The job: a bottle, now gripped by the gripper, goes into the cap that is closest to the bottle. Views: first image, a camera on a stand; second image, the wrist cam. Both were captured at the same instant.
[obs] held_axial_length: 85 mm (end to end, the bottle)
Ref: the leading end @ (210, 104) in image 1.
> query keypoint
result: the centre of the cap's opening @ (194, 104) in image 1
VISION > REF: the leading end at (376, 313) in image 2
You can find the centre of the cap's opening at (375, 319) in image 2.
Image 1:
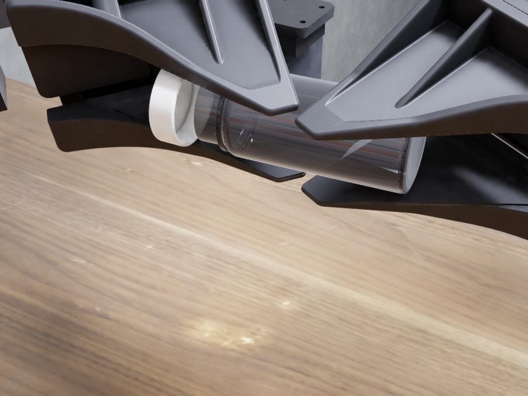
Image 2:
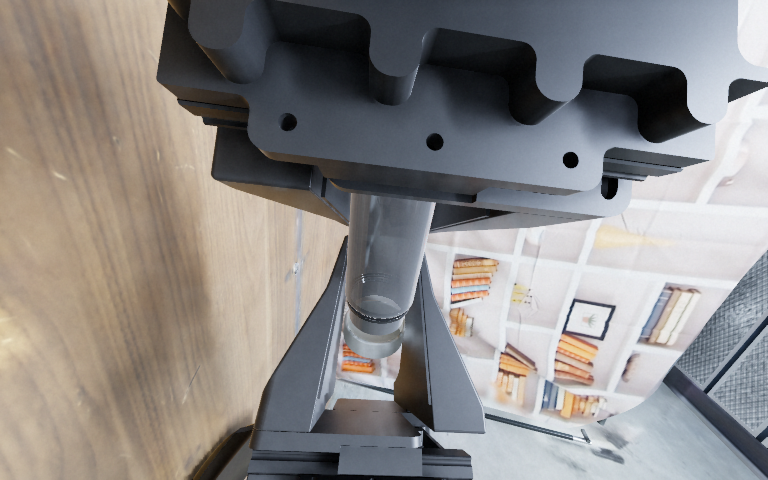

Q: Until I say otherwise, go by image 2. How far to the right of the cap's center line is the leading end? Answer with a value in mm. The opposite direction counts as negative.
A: 0
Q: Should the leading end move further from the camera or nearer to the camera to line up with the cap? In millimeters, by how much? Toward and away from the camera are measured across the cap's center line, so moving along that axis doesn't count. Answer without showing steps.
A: 2 mm further
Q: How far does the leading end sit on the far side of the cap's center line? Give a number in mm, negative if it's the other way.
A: -2
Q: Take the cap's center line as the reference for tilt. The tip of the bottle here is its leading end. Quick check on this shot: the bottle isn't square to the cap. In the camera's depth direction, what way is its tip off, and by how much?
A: Away from the camera, 3°
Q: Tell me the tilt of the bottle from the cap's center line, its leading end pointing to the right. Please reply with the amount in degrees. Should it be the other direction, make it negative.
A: 0
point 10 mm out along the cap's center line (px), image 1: (216, 109)
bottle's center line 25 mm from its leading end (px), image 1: (267, 116)
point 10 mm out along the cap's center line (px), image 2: (377, 305)
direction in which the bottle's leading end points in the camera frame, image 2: [-0.12, 0.88, 0.46]
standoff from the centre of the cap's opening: 6 mm
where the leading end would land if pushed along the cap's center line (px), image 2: (375, 321)
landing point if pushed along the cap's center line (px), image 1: (196, 101)
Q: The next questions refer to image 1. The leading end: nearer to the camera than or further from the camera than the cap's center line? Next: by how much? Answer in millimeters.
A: 1 mm further
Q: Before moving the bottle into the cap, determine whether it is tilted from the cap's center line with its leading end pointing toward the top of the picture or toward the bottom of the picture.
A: down
